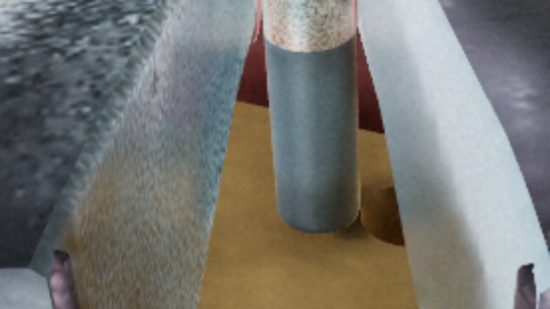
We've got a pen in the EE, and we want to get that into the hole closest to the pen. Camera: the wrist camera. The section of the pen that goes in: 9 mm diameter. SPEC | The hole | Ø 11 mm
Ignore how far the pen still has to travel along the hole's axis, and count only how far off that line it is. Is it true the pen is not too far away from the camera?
Yes
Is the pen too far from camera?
No
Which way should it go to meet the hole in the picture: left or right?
Right
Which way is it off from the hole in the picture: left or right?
Left
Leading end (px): x=318, y=212
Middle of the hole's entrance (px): x=413, y=214
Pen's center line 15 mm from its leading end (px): x=312, y=91
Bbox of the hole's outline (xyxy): [360, 183, 466, 246]
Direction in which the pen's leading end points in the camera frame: [0.09, 0.88, 0.47]
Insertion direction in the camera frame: [0.11, 0.88, 0.46]
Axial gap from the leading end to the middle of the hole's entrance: 2.2 mm
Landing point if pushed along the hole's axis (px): x=320, y=229
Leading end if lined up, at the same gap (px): x=412, y=197
